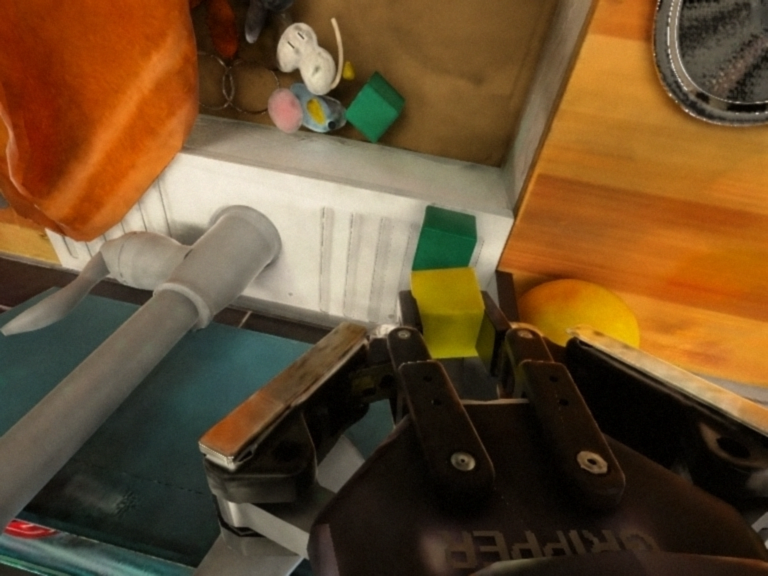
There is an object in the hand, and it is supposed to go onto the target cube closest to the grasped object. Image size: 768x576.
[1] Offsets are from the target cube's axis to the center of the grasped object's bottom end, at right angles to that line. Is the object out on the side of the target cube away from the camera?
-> Yes

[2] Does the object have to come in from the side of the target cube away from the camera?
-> Yes

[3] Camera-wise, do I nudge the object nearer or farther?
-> nearer

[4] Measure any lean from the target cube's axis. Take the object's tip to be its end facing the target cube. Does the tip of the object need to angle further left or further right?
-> Further right

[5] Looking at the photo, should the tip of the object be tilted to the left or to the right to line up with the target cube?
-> To the right.

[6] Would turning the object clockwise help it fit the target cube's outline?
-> Yes.

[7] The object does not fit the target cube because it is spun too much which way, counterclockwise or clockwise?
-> counterclockwise

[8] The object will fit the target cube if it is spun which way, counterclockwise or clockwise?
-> clockwise

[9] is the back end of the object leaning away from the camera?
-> yes
